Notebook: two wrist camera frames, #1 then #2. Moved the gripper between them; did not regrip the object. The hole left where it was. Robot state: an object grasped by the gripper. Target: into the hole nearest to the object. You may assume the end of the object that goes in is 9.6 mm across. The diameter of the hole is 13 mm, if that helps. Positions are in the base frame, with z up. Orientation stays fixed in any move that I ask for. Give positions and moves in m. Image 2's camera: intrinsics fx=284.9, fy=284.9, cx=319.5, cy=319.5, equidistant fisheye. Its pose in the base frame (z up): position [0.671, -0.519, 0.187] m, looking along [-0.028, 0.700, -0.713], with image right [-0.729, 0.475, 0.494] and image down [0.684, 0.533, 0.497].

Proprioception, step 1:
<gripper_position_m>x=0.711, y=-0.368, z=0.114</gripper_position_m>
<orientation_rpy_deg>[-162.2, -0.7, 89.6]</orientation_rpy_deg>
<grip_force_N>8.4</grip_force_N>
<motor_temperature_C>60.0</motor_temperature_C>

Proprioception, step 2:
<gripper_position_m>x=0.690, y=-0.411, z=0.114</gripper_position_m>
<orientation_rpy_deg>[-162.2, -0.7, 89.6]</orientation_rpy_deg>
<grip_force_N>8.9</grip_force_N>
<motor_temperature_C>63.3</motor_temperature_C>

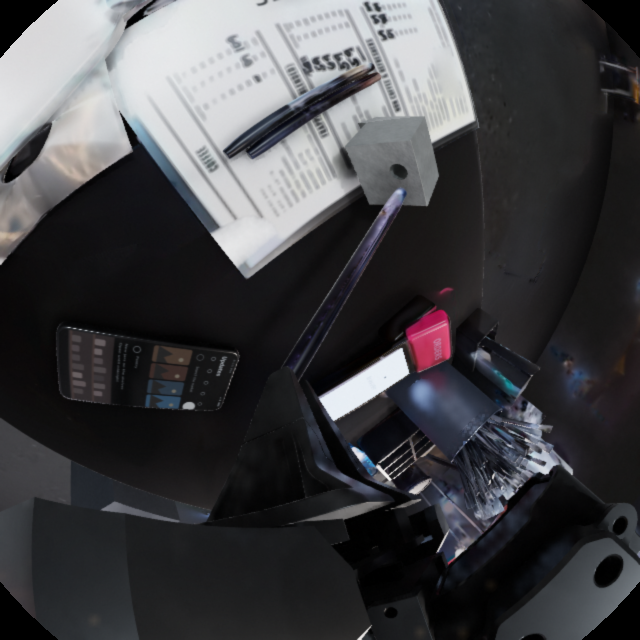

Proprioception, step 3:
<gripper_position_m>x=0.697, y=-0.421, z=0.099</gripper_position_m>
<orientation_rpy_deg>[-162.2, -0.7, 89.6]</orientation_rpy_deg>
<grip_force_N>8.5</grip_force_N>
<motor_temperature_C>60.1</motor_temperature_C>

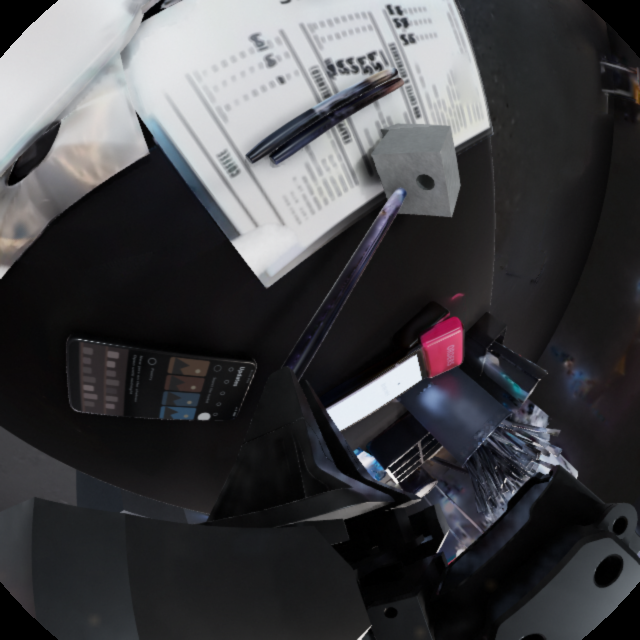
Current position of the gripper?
x=0.697, y=-0.421, z=0.099
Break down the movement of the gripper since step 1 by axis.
x=-0.014, y=-0.053, z=-0.015
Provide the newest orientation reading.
[-162.2, -0.7, 89.6]
